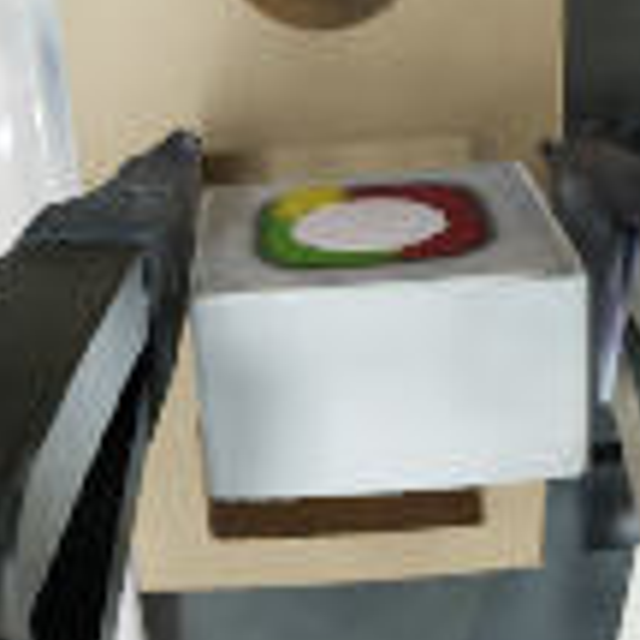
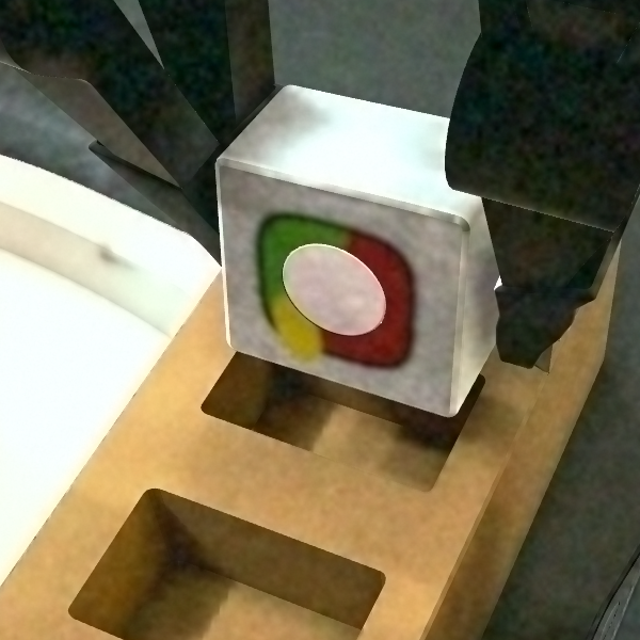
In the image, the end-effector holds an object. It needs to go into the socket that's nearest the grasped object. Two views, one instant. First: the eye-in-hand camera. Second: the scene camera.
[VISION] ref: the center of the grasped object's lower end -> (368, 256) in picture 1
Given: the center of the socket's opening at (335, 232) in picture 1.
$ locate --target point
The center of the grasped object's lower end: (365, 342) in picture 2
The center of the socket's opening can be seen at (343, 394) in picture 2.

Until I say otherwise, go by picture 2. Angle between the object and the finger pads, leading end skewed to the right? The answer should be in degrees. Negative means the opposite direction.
0
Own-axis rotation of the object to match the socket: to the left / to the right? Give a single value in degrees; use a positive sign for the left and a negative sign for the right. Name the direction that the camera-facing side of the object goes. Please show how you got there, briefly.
Across its leading end, its midline runs from (256, 309) to (480, 377)
Matched to the socket, that would run from (257, 308) to (479, 378)
So it's rolled about 1° to the right
Answer: +1
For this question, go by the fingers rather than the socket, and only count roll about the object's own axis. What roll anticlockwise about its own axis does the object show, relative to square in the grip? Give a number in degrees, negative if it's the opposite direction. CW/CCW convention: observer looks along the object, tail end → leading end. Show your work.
Across its leading end, its midline runs from (256, 309) to (480, 377)
Square in the fingers, that would run from (260, 305) to (477, 382)
So it's rolled about 4° anticlockwise
Answer: +4
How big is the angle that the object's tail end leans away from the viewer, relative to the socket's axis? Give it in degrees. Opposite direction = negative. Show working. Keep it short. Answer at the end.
Leading end at (365, 342)
30 mm back along its center line: (367, 181)
If it were straight, that would be at (354, 203)
The difference has a component of 22.0 px away from the viewer
At about 5.13 px/mm, that's 22.0 / 5.13 = 4.3 mm
Its tail end leans asin(4.3 / 30) = 8° that way, so its leading end points toward the viewer
Answer: +8
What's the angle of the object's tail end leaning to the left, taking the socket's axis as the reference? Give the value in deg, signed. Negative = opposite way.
-4
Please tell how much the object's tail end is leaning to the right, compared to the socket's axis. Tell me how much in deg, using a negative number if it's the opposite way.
+4
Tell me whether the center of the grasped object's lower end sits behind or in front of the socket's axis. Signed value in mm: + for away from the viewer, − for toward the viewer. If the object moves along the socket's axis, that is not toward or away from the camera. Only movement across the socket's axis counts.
+0.8
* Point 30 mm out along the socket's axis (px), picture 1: (350, 368)
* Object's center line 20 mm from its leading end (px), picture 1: (379, 325)
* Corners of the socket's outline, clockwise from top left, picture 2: (266, 305), (488, 376), (429, 494), (196, 411)
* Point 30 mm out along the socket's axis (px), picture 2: (329, 267)
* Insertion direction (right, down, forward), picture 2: [0.04, 0.61, 0.79]
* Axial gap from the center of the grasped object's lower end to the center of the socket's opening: 11.4 mm
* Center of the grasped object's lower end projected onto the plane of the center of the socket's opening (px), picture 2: (369, 387)
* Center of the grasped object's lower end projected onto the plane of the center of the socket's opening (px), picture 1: (361, 211)
